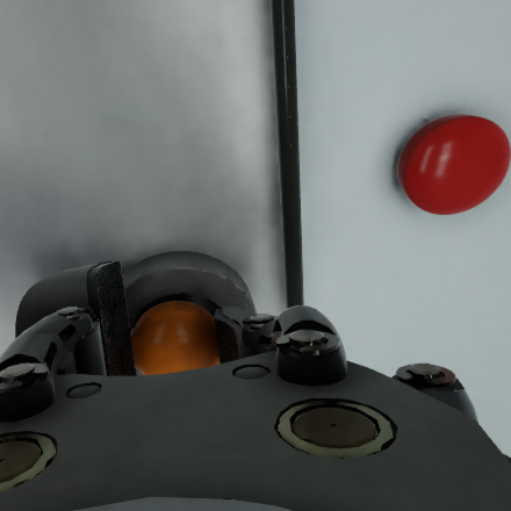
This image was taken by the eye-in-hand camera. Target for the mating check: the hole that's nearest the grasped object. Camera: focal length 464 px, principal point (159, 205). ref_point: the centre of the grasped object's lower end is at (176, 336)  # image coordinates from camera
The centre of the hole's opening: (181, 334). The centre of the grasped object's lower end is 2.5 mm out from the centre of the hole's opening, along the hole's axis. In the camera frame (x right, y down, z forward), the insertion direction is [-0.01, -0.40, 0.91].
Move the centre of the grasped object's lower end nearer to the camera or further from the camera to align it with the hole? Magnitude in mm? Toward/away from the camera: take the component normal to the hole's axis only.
1.6 mm further
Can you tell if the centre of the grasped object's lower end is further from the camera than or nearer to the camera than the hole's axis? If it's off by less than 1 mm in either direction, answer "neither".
Nearer
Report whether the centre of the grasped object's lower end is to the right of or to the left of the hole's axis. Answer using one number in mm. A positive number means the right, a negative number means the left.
-1.7
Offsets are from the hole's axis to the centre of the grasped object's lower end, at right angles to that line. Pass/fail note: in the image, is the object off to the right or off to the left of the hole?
Off to the left
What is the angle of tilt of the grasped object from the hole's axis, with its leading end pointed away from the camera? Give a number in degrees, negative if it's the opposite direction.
1
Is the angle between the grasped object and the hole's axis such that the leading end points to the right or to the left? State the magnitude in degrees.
0 degrees
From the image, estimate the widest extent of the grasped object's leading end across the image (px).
88
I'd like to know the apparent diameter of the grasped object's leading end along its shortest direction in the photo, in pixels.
71
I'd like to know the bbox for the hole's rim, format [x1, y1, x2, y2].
[131, 293, 230, 373]
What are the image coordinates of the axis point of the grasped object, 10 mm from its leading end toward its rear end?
(178, 357)
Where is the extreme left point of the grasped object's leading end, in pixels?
(132, 339)
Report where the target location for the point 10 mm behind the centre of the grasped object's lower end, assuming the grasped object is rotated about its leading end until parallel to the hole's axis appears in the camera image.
(178, 357)
